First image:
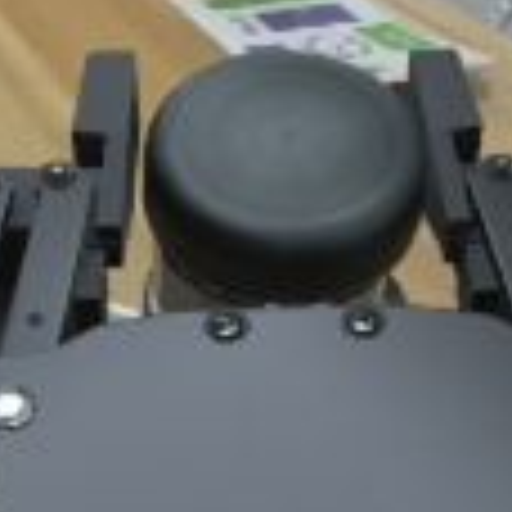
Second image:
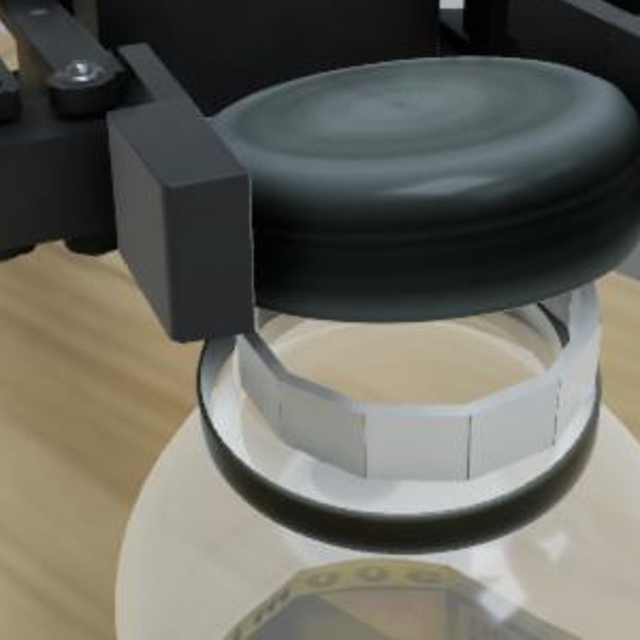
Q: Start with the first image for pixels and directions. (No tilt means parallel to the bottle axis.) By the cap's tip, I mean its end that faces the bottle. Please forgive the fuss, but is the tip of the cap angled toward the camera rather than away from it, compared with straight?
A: No
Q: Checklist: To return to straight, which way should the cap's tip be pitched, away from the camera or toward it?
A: The tip should be pitched 17° toward the camera.
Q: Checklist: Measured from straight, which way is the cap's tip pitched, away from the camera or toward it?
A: The tip is pitched 17° away from the camera.
